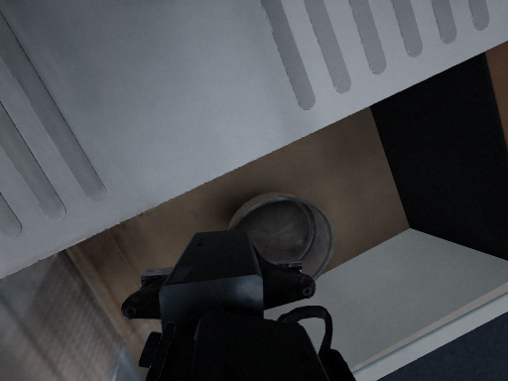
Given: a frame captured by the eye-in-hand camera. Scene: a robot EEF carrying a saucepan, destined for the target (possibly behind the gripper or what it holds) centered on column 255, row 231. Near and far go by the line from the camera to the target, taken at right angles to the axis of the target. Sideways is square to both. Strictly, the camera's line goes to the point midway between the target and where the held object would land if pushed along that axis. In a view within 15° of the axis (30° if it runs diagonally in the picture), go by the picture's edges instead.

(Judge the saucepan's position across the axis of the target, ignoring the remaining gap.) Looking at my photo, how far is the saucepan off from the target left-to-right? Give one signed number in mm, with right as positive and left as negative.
+14 mm

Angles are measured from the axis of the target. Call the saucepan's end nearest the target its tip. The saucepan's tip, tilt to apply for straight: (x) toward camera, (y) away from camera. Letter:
y
